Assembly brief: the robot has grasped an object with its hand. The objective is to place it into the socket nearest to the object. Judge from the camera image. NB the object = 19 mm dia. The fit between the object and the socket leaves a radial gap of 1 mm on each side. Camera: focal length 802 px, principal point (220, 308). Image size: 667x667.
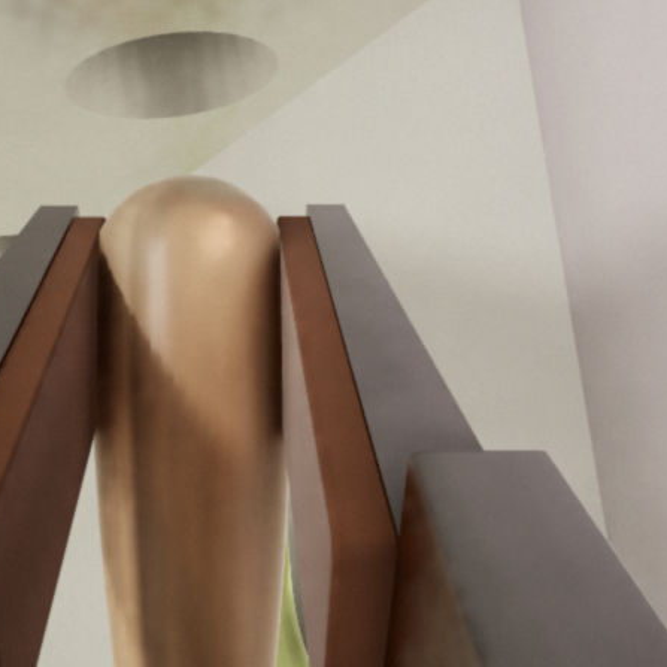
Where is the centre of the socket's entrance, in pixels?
(172, 80)
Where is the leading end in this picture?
(190, 178)
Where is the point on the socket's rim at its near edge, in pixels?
(165, 33)
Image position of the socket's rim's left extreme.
(65, 94)
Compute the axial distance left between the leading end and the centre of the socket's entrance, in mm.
9.9 mm
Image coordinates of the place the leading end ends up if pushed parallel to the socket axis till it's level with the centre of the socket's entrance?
(178, 80)
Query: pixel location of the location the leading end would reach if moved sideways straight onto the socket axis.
(185, 178)
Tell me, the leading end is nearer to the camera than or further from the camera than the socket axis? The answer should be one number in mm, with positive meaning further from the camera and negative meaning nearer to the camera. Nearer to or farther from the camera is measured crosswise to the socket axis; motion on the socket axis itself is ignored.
0.3
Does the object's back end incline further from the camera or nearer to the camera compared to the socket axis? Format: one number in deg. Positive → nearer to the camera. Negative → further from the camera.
-1
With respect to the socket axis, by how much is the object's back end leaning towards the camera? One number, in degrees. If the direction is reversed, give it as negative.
-1
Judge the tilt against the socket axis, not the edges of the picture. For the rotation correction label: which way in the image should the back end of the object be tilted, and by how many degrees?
Right, 7°
